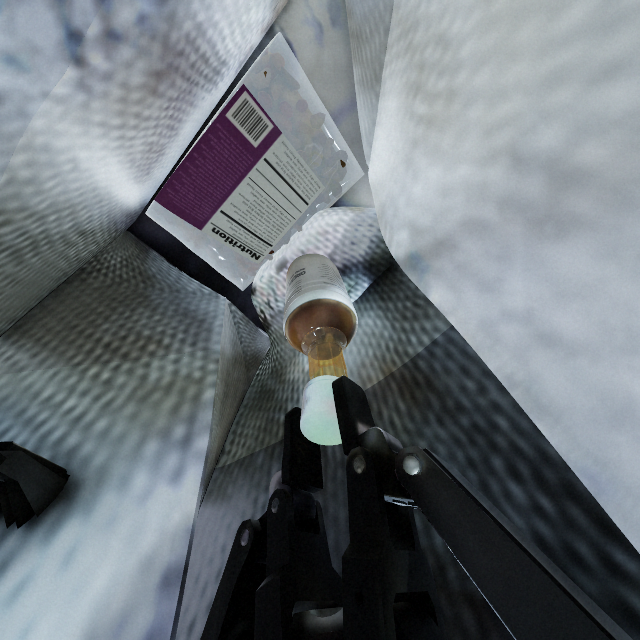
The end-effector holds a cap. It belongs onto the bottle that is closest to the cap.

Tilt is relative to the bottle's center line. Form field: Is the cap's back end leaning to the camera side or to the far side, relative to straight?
The back end leans 6° to the camera side.
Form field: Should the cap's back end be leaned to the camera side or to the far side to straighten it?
The back end should be leaned 6° to the far side.
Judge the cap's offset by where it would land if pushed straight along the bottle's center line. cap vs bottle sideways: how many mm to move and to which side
2.5 mm, right
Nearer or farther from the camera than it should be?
farther
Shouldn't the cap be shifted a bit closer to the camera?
Yes
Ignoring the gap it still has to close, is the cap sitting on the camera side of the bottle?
No
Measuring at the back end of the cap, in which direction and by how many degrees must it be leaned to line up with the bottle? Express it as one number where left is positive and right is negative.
-4°
